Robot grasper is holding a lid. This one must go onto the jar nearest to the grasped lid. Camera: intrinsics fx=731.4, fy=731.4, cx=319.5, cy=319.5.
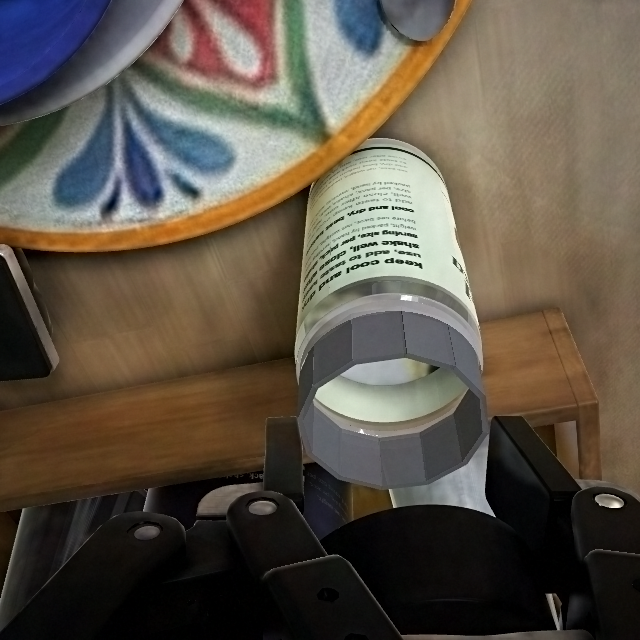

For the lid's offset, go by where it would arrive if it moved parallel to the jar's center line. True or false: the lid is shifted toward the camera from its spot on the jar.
False
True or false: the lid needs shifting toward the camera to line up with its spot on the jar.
True
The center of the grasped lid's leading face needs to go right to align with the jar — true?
no
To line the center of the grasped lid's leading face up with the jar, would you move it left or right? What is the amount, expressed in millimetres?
left, 1 mm
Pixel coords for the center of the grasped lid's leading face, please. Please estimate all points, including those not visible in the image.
(411, 585)
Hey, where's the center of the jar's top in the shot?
(393, 426)
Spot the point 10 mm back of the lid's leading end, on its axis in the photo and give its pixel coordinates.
(420, 632)
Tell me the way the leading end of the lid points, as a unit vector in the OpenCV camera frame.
[-0.06, -0.58, 0.81]
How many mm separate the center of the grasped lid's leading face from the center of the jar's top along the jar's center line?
32 mm
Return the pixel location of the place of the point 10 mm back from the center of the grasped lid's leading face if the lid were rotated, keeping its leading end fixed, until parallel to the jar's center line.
(416, 632)
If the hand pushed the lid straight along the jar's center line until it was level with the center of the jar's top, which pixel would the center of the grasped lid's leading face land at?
(400, 464)
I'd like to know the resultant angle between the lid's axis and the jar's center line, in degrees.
5 deg
